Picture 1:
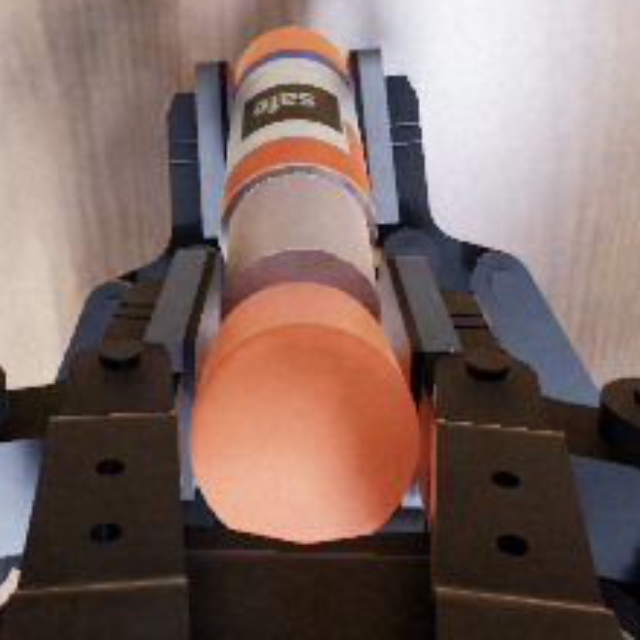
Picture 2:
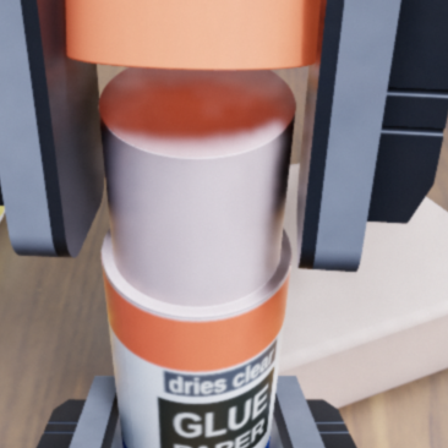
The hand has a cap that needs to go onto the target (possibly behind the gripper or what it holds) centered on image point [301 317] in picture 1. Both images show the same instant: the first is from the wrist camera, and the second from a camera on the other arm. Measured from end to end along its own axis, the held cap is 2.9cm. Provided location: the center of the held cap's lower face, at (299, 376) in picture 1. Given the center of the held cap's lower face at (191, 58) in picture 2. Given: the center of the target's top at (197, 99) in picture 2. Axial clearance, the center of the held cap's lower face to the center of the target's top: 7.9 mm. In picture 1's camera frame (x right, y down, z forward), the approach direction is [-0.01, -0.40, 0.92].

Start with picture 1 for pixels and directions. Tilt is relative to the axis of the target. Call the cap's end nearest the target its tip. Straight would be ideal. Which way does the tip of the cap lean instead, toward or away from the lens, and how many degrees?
Away from the lens, 24°
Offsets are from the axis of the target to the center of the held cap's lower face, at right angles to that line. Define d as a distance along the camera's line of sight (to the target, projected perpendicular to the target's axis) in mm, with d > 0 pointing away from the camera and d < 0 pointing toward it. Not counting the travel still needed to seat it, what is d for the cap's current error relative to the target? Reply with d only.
4.4
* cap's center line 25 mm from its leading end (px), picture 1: (303, 431)
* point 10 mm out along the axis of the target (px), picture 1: (302, 360)
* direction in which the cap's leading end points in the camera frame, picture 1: [-0.01, 0.01, 1.00]
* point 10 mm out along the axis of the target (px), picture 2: (197, 21)
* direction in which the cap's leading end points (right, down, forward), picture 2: [-0.02, 0.93, 0.37]
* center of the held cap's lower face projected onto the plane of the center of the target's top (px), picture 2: (191, 120)
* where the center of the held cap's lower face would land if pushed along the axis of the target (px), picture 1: (298, 342)
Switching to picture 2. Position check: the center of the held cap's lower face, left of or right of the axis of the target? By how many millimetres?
left, 0.7 mm
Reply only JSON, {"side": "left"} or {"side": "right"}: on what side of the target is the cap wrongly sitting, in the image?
{"side": "left"}
